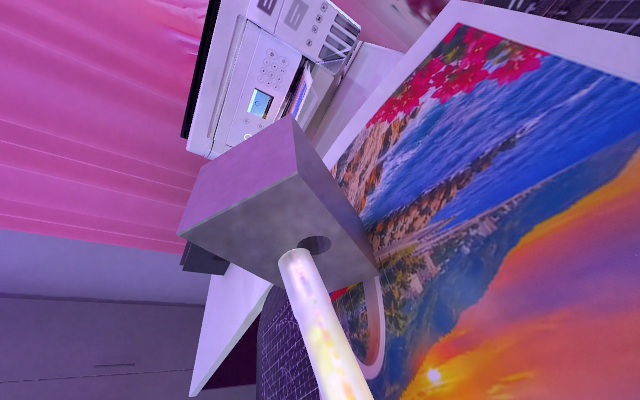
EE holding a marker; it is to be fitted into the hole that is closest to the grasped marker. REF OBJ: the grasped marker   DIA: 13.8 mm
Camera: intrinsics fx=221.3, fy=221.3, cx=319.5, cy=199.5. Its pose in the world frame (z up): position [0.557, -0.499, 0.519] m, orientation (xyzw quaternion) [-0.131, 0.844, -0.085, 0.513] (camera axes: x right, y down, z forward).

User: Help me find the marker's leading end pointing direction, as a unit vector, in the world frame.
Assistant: [0.85, -0.49, 0.19]
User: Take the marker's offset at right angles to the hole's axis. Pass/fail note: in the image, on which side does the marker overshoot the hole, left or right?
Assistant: Left
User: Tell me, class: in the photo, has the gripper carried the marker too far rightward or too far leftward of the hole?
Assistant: It has carried it too far leftward.
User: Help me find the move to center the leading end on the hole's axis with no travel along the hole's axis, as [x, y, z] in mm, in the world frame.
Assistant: [-4.6, -5.5, -6.3]
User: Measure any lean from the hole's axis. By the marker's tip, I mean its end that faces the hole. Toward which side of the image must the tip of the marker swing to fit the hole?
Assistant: Right
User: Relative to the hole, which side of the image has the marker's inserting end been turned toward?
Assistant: Left
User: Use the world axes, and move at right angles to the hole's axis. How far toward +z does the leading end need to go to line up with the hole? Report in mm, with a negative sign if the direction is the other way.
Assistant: -6.3
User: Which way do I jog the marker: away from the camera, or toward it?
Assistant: toward
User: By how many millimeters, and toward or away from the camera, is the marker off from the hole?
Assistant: 2.8 mm away from the camera.
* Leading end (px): (293, 256)
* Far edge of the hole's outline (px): (314, 255)
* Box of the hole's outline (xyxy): [296, 235, 331, 255]
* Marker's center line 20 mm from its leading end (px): (310, 301)
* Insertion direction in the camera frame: [-0.14, -0.71, 0.69]
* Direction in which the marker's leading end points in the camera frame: [-0.39, -0.64, 0.67]
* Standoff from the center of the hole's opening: 2.1 mm
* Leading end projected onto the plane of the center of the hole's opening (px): (293, 252)
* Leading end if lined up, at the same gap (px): (314, 250)
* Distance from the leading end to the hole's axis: 9.6 mm
